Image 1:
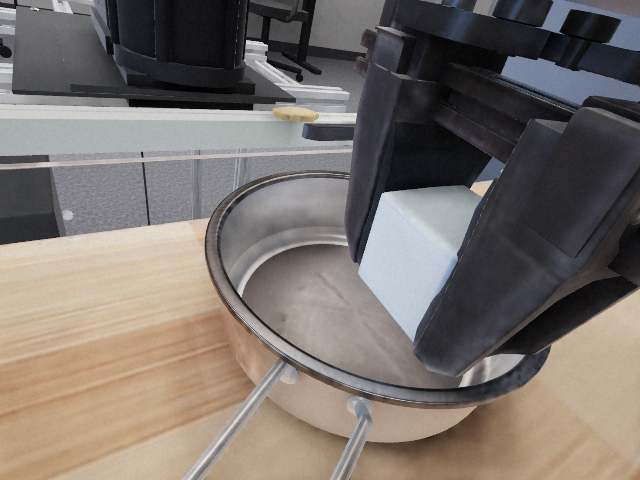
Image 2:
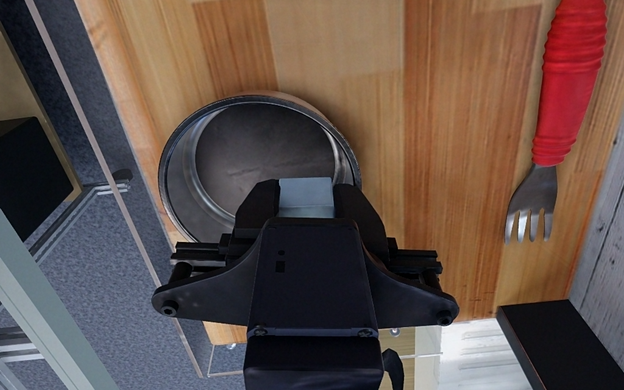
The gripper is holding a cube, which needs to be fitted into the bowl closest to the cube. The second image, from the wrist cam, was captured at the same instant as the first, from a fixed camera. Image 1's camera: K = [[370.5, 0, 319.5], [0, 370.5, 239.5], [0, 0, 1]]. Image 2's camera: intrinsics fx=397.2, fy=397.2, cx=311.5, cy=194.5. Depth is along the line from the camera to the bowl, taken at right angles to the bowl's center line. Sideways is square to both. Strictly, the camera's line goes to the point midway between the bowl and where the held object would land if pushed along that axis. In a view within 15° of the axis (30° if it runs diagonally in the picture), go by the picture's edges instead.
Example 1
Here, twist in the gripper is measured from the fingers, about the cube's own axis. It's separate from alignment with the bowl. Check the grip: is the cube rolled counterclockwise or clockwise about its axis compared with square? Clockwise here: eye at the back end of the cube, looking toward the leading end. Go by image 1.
Counterclockwise
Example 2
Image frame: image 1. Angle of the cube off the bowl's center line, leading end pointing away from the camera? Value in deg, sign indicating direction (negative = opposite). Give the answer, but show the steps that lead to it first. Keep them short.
If it were straight, the cube would be seen about 53° from end-on
It's seen about 52° from end-on
Its back end leans 53 - 52 = 1° closer to the camera, so its leading end points farther from the camera
Answer: 1
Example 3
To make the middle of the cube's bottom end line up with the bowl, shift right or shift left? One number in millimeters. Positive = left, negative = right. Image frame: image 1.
15.0
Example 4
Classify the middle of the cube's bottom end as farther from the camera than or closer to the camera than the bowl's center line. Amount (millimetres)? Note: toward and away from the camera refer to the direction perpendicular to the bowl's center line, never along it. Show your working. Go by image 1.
Image 1: leading end at (423, 294), bowl at (379, 246)
Image 2: leading end at (306, 199), bowl at (260, 194)
Let g be the gap along the axis, d the offset away from image 1's camera, and s the offset to the right in image 1
s ≈ 15.0 mm
In image 1 it looks -7.2 mm out along the axis: 0.84 g + 0.54 d - 0.05 s = -7.2
In image 2 it looks -1.5 mm out along the axis: 0.53 g - 0.5 d - 0.68 s = -1.5
Solving: g = 2.1 mm, d = -15.2 mm
Answer: Closer, 15.2 mm
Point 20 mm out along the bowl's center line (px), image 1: (402, 184)
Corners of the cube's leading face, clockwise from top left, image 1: (355, 272), (429, 256), (495, 318), (414, 347)
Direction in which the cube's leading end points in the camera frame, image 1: [-0.17, 0.80, 0.57]
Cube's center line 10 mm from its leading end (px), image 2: (306, 211)
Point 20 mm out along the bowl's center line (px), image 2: (256, 219)
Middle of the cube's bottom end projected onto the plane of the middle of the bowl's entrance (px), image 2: (306, 196)
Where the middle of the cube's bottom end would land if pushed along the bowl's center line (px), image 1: (420, 301)
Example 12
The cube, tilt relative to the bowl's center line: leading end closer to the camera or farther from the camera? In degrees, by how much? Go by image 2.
Closer, 2°
